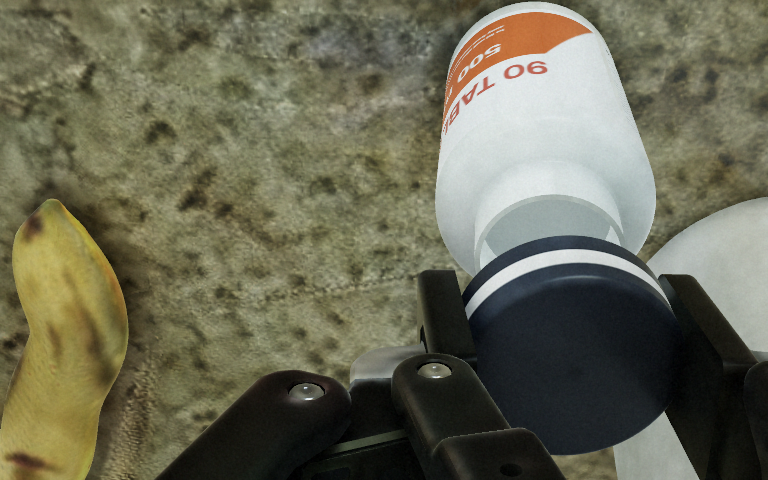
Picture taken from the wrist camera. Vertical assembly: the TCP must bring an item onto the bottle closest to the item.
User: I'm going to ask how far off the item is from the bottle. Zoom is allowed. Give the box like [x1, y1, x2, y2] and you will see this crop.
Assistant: [388, 10, 768, 390]
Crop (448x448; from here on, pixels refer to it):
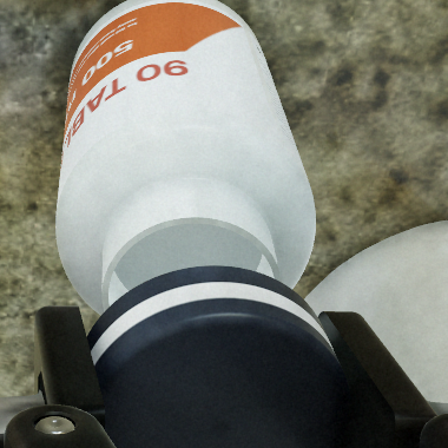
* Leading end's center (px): (201, 372)
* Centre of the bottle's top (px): (191, 295)
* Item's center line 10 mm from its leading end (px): (212, 411)
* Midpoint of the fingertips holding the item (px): (194, 363)
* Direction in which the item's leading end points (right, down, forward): [0.00, -0.50, 0.87]
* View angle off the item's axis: 37°

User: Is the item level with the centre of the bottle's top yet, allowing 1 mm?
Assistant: No
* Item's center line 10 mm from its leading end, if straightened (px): (205, 412)
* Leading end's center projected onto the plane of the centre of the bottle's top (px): (192, 295)

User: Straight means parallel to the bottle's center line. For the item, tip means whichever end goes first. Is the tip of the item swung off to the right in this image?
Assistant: No.

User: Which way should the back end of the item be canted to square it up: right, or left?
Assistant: It should be canted left.

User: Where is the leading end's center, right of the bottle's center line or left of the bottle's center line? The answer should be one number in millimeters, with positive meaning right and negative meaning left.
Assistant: 0.1
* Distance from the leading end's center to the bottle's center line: 0.2 mm
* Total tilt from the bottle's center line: 5°
